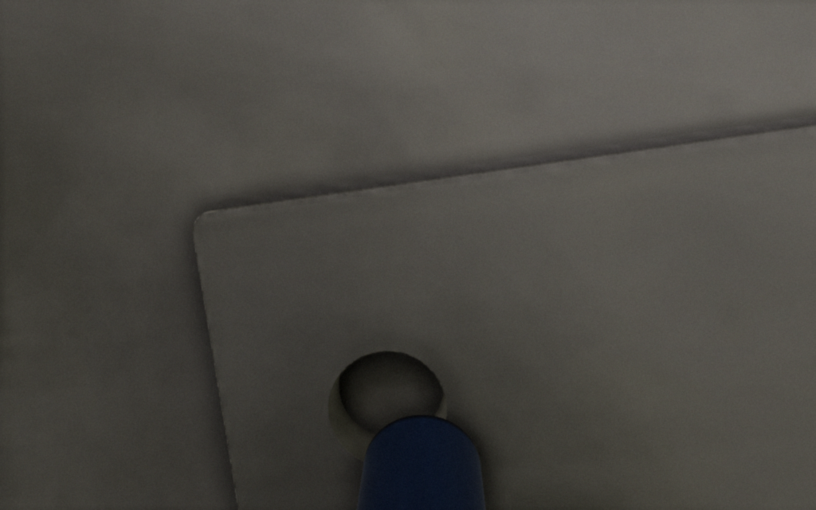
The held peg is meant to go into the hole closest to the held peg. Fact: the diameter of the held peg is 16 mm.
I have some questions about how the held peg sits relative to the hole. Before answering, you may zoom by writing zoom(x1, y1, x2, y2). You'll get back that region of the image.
zoom(320, 190, 640, 510)
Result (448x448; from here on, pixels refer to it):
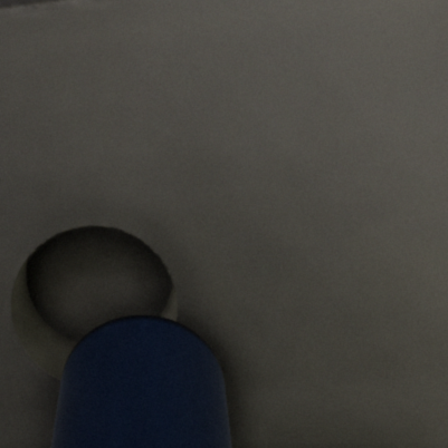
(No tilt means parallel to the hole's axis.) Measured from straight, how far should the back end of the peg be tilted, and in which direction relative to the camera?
11°, toward the camera
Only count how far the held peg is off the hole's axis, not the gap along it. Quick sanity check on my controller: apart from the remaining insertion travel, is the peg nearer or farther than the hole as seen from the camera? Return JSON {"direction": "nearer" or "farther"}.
{"direction": "farther"}
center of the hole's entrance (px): (94, 307)
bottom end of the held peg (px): (142, 385)
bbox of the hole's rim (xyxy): [11, 226, 176, 387]
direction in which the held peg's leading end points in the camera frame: [0.03, -0.28, 0.96]
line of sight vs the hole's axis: 16°
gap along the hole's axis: 5.0 mm
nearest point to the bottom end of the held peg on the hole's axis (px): (91, 321)
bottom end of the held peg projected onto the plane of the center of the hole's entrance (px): (142, 368)
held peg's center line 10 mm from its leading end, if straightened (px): (142, 425)
